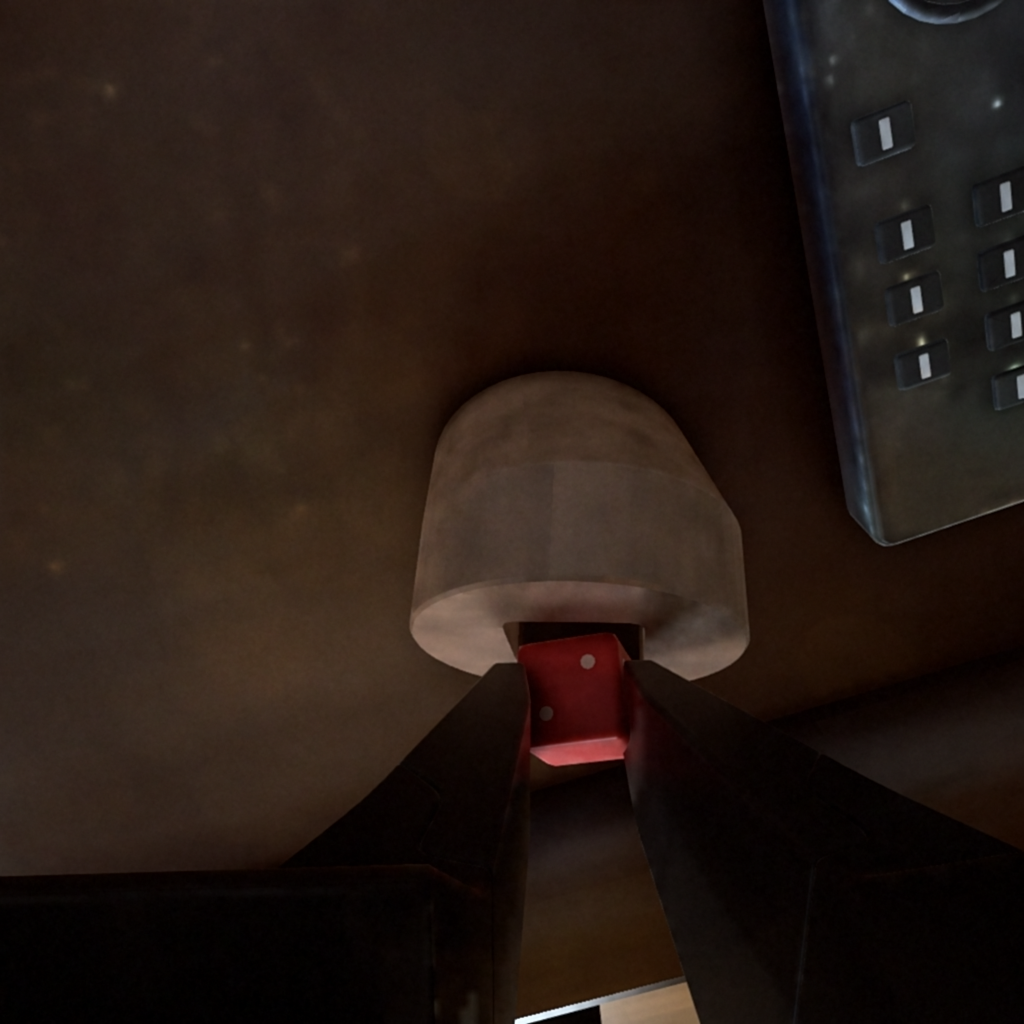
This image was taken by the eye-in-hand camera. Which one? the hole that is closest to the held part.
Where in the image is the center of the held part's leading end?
(576, 650)
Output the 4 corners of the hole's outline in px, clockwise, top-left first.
(499, 621), (645, 622), (643, 667), (518, 664)
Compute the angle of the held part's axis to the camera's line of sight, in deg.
71
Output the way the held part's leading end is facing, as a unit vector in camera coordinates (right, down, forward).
[-0.04, -0.87, 0.48]
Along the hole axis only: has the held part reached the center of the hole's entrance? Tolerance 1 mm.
yes
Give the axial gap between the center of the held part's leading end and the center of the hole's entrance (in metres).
0.001
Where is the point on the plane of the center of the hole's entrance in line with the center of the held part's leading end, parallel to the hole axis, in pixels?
(576, 644)
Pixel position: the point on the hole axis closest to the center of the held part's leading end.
(575, 651)
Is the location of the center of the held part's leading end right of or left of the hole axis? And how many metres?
0.000 m
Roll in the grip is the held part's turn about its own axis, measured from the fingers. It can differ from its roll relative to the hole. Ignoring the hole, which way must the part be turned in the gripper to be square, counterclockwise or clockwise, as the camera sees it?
It must be turned clockwise in the gripper.
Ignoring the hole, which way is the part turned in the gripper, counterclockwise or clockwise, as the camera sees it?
It's turned counterclockwise in the gripper.
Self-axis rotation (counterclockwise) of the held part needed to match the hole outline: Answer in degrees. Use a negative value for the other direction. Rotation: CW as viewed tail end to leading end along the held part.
-10
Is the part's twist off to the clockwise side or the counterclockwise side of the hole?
counterclockwise
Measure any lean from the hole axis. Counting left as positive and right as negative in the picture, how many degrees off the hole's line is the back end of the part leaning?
-6°
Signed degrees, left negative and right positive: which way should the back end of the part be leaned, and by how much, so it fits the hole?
-6°
